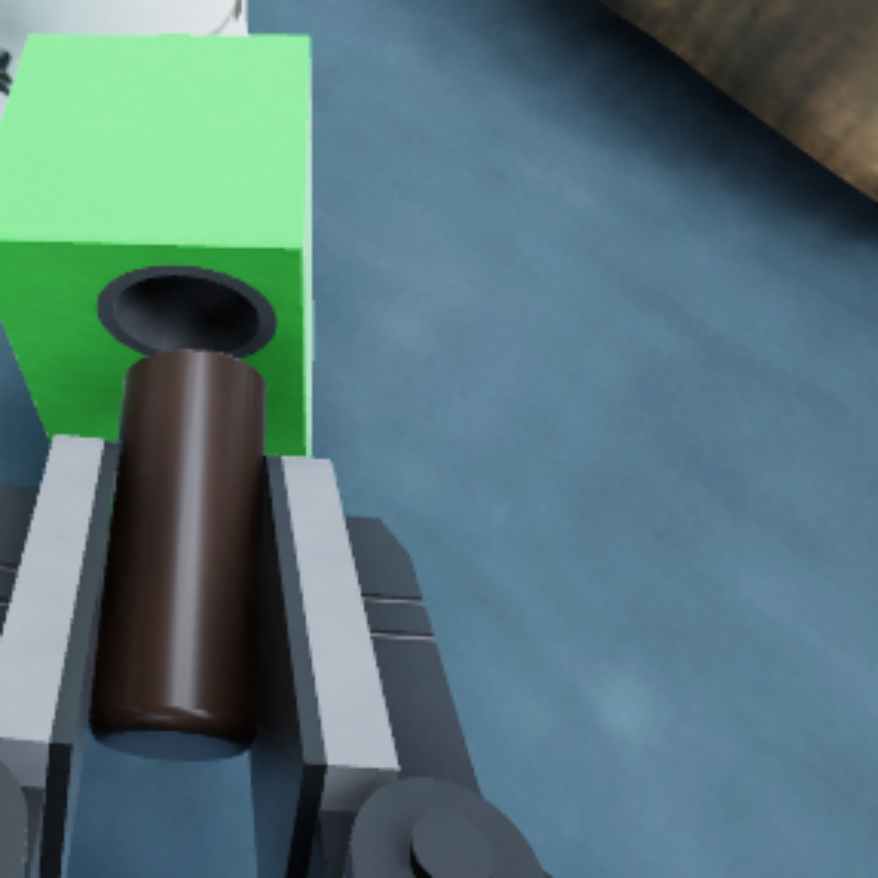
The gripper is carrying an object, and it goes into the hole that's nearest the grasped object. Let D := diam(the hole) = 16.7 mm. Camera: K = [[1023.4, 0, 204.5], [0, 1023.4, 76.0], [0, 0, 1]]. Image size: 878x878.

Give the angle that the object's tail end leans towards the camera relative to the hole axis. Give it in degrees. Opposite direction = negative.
-1.3
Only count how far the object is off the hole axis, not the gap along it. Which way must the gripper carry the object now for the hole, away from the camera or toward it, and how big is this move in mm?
Toward the camera, 1.8 mm.
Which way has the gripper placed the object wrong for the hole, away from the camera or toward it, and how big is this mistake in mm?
Away from the camera, 1.8 mm.
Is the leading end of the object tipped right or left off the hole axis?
left
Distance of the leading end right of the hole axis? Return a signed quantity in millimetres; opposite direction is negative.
1.8
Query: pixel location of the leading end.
(195, 383)
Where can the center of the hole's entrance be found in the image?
(186, 317)
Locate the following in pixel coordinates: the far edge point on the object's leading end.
(191, 414)
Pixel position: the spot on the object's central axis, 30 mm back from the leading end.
(174, 692)
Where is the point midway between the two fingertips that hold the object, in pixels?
(182, 570)
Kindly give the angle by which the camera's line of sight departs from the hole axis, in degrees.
58.5 degrees
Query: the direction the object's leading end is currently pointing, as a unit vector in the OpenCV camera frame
[0.06, -0.72, 0.69]
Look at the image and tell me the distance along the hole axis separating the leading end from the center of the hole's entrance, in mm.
6.9 mm
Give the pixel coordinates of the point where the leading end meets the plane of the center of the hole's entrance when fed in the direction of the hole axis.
(201, 328)
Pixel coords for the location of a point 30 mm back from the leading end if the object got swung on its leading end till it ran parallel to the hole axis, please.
(162, 689)
